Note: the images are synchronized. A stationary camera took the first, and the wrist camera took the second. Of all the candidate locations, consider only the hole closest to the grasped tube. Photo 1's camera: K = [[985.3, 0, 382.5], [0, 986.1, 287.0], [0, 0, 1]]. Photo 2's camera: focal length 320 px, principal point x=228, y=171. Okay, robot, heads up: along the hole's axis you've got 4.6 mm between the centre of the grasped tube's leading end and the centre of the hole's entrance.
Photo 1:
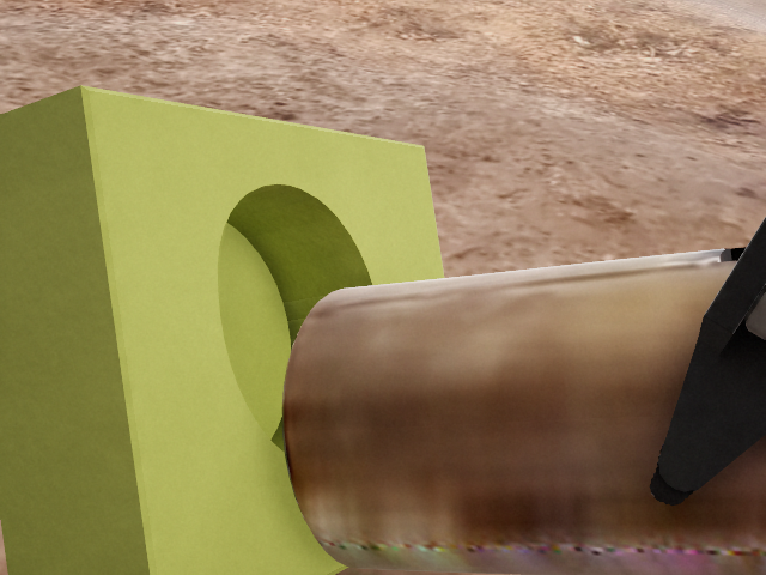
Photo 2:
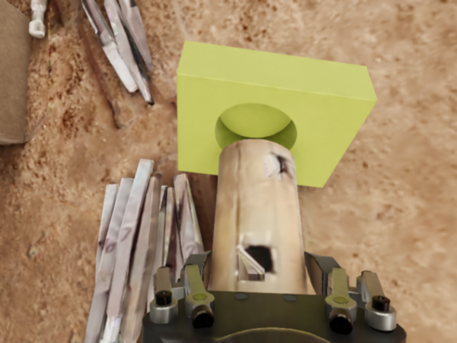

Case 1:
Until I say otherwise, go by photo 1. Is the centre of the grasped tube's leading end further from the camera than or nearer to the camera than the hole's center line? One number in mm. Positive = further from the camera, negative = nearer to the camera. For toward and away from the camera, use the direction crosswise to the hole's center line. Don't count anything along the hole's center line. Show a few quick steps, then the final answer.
Photo 1: leading end at x=353, y=427, hole at x=306, y=323
Photo 2: leading end at x=254, y=161, hole at x=253, y=135
Let g be the gap along the axis, d the offset away from photo 1's camera, and s the offset downward in photo 1
s ≈ 25.5 mm
In photo 1 it looks 6.9 mm out along the axis: 0.82 g + 0.57 d - 0.04 s = 6.9
In photo 2 it looks 1.5 mm across the axis (right is positive): 0.98 d - 0.21 s = 1.5
Solving: g = 4.8 mm, d = 7.0 mm
Answer: +7.0

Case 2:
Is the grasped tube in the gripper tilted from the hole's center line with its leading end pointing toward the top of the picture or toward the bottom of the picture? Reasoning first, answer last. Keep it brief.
Leading end at x=353, y=427
50 mm back along its center line: x=557, y=422
If it were straight, that would be at x=552, y=408
The difference has a component of 14.8 px toward the bottom of the picture
At about 4.8 px/mm, that's 14.8 / 4.8 = 3.1 mm
Its rear end leans asin(3.1 / 50) = 4° that way, so its leading end points toward the top of the picture
Answer: Up

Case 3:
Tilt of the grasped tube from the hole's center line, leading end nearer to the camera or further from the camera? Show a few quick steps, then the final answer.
If it were straight, the grasped tube would be seen about 57° from end-on
It's seen about 59° from end-on
Its rear end leans 59 - 57 = 2° further from the camera, so its leading end points nearer to the camera
Answer: Nearer

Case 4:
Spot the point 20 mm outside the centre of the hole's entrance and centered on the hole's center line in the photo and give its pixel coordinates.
x=379, y=311

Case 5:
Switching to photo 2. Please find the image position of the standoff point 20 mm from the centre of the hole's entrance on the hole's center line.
x=253, y=155

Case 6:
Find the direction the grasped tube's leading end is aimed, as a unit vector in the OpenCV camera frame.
[0.04, -0.83, 0.55]

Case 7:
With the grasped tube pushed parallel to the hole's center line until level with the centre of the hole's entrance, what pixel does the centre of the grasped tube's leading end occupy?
x=255, y=157

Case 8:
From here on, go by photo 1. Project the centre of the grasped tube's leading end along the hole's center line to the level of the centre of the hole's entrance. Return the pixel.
x=337, y=428
